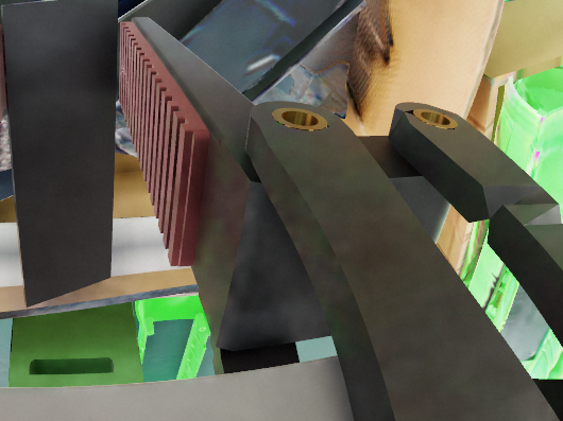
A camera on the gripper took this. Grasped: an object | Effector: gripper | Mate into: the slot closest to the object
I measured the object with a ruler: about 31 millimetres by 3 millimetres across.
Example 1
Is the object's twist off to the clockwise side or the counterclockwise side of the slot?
counterclockwise
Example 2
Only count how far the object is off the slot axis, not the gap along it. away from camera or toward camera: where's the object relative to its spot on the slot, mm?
toward camera, 8.0 mm
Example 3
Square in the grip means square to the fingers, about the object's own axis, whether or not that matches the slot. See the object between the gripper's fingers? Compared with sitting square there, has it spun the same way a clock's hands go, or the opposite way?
It has spun the opposite way to a clock's hands, by 25.4°.
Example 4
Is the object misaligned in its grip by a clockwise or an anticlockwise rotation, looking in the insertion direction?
Anticlockwise
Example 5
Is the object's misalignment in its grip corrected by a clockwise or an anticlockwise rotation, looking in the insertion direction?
Clockwise
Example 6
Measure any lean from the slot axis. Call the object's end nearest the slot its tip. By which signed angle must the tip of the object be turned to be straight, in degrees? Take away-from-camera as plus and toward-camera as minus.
+5.0°
